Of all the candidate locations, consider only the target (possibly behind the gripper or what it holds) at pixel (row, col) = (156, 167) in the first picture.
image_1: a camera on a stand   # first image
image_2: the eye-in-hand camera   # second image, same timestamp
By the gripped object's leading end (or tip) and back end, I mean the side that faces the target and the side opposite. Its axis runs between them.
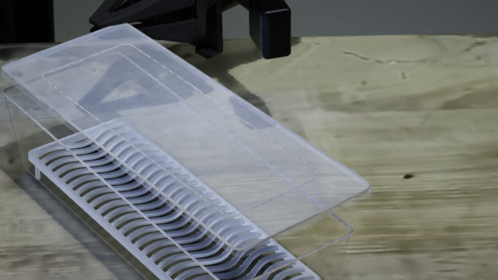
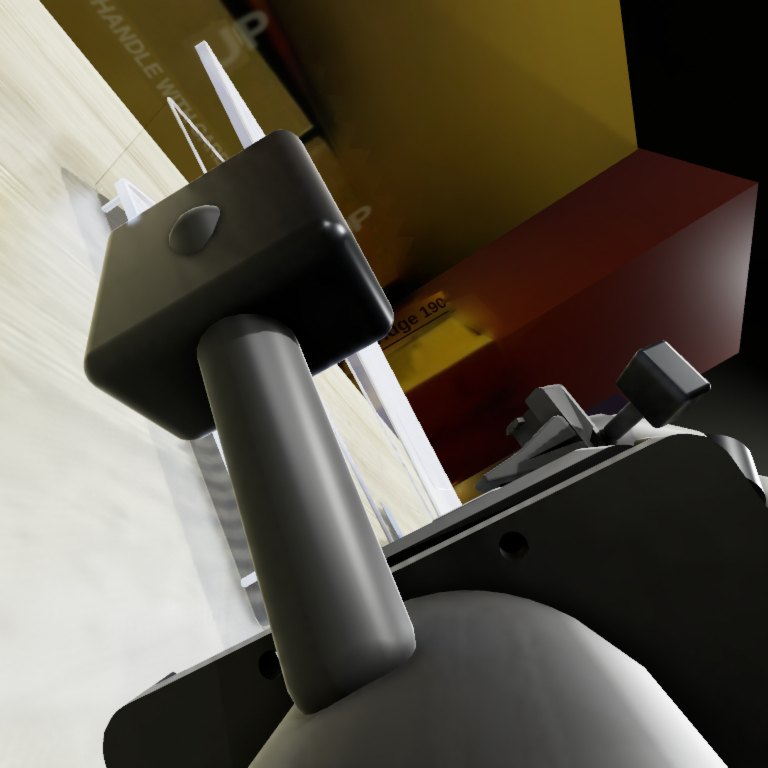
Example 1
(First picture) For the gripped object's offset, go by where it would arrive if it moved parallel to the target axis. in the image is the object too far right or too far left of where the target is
too far right
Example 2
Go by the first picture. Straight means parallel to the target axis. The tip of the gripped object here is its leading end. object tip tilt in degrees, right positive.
3.0
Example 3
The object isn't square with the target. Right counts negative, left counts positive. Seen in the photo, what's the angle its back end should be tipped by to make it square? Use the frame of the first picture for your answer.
-3.0°
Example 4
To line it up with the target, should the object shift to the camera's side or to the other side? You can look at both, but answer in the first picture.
the camera's side
